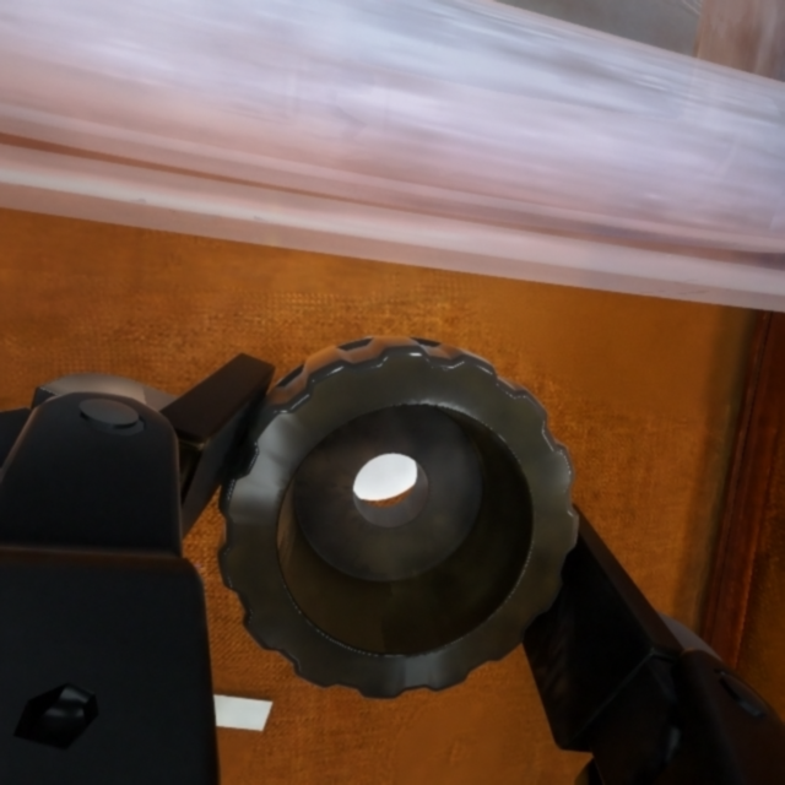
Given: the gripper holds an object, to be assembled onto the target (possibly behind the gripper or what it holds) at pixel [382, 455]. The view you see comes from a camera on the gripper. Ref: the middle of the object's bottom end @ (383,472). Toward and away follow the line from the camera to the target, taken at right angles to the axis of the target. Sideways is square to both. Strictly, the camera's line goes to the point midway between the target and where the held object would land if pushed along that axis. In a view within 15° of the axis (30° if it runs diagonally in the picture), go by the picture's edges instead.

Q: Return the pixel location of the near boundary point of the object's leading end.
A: (323,348)
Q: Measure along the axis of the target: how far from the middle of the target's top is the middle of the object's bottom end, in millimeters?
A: 19 mm
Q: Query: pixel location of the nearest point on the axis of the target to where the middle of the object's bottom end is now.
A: (394,479)
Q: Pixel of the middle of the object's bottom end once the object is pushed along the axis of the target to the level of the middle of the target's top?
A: (372,450)
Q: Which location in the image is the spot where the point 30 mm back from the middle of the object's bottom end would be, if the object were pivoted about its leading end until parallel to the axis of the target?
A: (410,533)
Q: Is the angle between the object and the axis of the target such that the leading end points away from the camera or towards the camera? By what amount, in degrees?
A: Away, 1 degree
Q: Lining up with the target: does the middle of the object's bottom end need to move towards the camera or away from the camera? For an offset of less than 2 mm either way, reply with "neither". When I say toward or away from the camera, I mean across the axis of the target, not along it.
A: Away
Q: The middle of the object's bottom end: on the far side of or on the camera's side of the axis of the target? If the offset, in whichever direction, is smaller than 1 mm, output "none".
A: Camera's side
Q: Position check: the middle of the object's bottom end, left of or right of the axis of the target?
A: Left
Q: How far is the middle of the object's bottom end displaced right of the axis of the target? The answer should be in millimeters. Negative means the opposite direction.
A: -2
